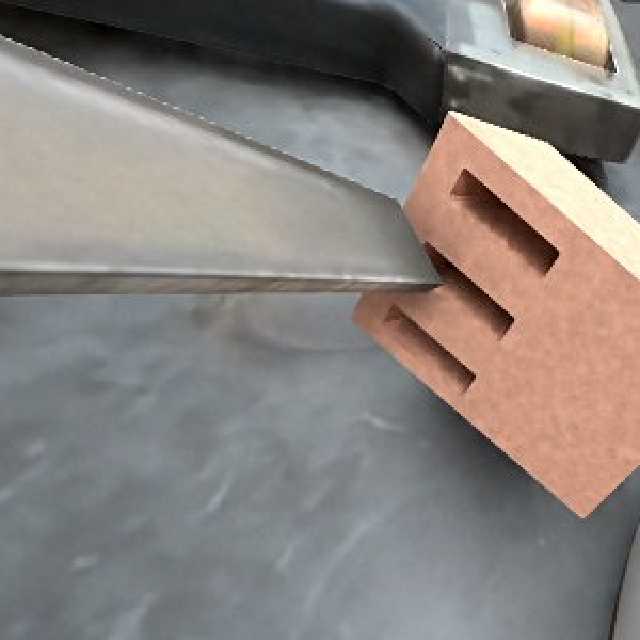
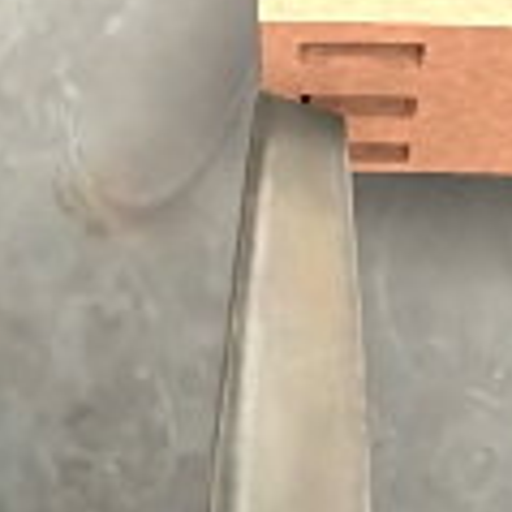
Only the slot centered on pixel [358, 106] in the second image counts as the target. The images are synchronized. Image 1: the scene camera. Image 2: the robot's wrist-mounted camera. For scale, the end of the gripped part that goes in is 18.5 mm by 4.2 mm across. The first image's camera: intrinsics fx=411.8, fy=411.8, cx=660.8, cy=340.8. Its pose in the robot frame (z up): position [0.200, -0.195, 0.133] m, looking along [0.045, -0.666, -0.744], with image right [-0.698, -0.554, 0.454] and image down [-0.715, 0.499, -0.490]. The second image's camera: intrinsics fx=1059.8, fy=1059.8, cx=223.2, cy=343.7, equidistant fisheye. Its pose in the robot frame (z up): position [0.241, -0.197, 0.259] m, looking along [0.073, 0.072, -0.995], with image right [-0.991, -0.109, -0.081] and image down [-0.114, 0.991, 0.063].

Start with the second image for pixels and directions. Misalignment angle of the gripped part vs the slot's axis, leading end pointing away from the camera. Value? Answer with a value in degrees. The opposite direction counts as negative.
15

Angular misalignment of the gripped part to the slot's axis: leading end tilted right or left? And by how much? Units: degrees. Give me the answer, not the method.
0°

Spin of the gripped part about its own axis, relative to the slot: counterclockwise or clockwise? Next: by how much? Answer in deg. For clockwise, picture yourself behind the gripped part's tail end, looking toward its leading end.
21° clockwise

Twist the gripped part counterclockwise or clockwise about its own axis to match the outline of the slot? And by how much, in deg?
21° counterclockwise

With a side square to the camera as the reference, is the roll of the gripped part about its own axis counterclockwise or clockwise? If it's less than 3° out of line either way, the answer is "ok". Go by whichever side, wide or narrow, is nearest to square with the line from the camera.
Clockwise

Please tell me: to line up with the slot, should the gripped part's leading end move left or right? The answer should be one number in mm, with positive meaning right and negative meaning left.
10.7

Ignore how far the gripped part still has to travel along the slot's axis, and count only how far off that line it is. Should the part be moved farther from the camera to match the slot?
Yes

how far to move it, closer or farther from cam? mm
farther, 2.4 mm
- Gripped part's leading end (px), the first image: (411,246)
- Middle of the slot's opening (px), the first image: (462,293)
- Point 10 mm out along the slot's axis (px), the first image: (419,305)
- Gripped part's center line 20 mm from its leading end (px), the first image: (306,225)
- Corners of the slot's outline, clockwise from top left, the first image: (425,240), (516,318), (497,345), (410,269)
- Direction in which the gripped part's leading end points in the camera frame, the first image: [0.06, -0.09, 0.99]
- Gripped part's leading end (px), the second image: (299,110)
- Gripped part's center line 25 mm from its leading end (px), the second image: (297,206)
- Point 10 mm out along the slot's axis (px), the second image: (359,152)
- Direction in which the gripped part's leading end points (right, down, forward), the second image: [0.06, -0.78, 0.62]
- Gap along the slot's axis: 2.5 mm
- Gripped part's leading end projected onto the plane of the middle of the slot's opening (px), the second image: (300,99)
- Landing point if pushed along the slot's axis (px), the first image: (422,245)
